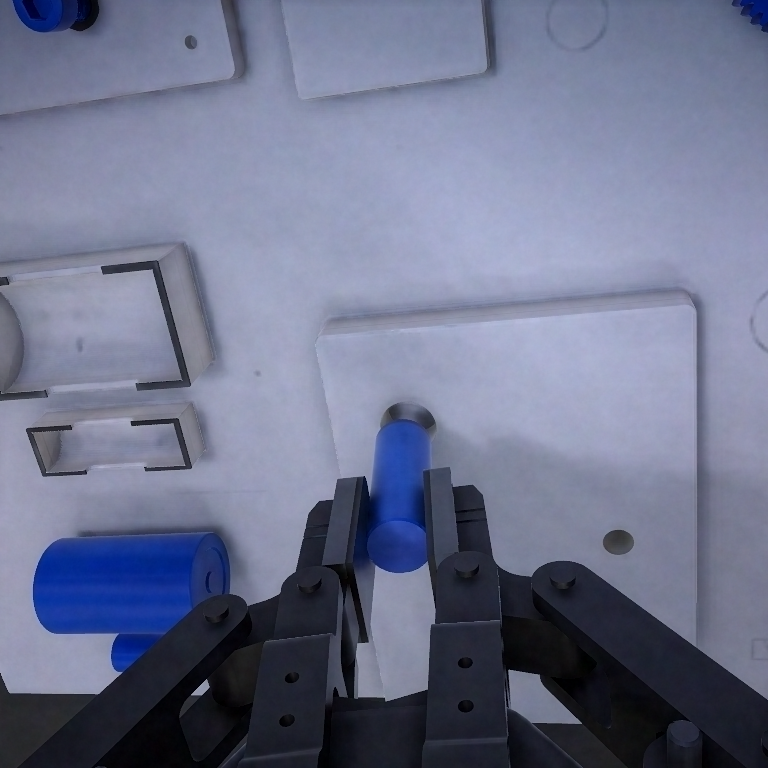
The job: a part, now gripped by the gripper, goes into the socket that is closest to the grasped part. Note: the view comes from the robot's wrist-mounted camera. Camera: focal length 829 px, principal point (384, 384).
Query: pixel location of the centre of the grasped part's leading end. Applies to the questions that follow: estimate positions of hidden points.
(403, 442)

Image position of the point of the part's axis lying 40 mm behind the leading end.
(400, 523)

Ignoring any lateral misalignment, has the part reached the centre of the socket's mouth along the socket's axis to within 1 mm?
No

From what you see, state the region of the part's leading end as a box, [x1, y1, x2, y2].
[375, 418, 431, 466]

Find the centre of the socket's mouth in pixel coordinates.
(408, 427)

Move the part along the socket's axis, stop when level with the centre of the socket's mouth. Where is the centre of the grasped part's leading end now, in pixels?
(407, 427)

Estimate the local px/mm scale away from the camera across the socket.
2.9

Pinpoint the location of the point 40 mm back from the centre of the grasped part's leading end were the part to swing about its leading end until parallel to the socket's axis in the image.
(379, 521)
